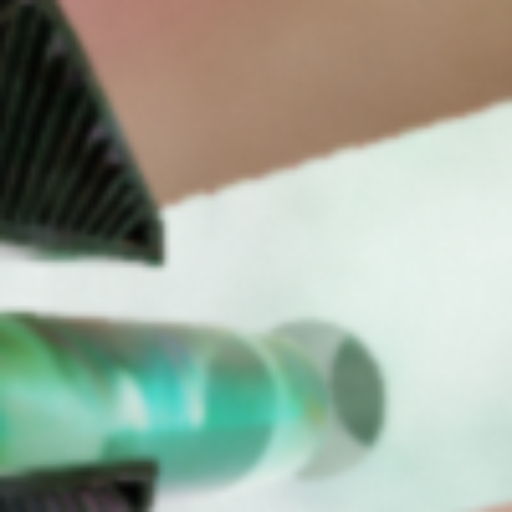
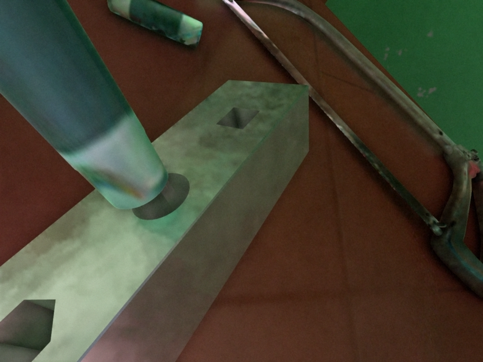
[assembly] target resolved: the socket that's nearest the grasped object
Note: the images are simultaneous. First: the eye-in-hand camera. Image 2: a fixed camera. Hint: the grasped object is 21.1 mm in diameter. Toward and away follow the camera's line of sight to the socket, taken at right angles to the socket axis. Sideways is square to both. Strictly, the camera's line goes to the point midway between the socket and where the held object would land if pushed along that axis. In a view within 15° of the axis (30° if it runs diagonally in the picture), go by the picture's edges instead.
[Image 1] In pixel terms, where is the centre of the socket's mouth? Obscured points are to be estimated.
(309, 399)
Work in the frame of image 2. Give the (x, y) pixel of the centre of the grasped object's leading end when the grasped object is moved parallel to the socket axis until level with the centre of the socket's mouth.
(152, 201)
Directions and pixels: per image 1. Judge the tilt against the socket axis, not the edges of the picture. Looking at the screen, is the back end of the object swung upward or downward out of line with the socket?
upward
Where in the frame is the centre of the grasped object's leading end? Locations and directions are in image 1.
(262, 407)
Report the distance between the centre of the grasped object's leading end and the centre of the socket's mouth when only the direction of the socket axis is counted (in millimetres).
7.8
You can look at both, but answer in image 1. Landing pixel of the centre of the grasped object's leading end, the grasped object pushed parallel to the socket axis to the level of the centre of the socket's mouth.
(283, 403)
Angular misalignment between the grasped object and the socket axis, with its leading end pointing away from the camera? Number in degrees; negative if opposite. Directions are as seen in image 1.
1
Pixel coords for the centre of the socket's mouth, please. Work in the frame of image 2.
(160, 194)
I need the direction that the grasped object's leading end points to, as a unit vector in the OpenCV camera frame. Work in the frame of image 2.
[0.23, 0.70, 0.67]
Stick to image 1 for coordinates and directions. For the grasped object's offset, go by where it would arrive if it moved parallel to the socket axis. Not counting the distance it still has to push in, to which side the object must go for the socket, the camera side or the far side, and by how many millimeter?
To the camera side, 3.8 mm.
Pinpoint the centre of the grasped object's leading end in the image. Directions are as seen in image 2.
(141, 187)
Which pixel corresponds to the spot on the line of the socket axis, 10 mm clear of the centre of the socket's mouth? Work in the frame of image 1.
(283, 404)
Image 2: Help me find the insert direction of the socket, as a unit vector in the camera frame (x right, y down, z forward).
[0.21, 0.68, 0.70]
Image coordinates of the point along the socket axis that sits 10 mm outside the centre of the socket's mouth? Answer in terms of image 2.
(147, 175)
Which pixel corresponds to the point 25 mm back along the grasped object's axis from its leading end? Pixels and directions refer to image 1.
(189, 410)
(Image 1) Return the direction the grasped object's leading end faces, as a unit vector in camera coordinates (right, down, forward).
[0.16, 0.07, 0.99]
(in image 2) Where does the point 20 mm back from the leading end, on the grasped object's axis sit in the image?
(102, 137)
